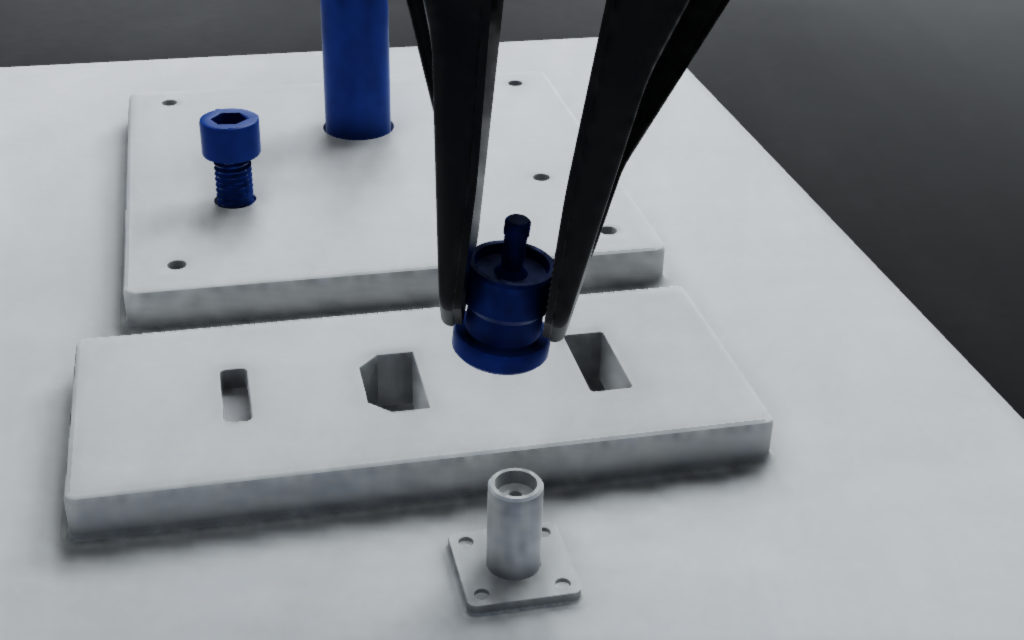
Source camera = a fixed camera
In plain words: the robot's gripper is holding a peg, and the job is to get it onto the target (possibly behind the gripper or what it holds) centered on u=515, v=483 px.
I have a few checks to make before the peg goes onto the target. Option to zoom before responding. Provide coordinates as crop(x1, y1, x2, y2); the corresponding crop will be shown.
crop(350, 110, 810, 570)
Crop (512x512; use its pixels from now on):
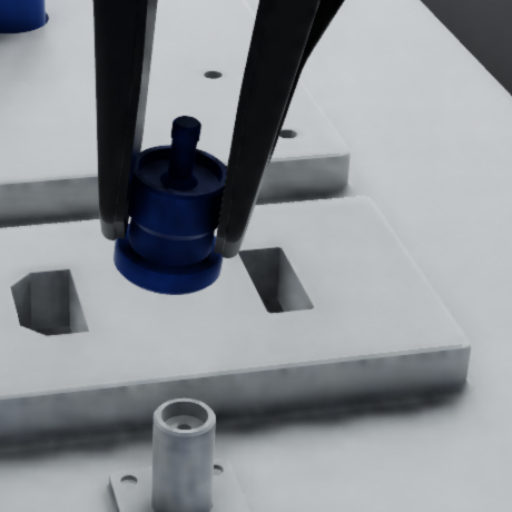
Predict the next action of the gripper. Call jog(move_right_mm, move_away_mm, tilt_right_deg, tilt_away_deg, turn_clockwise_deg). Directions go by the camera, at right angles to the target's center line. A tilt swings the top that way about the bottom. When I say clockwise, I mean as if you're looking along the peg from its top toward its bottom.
jog(2.9, -8.1, -6, 3, 0)
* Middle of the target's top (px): (184,415)
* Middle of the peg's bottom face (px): (166,265)
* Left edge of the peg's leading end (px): (113,259)
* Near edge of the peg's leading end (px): (165,296)
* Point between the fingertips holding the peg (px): (174,238)
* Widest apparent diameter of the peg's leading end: 108 px
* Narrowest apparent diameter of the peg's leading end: 60 px
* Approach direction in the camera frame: [-0.02, 0.87, 0.50]
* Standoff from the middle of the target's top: 18 mm
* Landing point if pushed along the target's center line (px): (164,379)
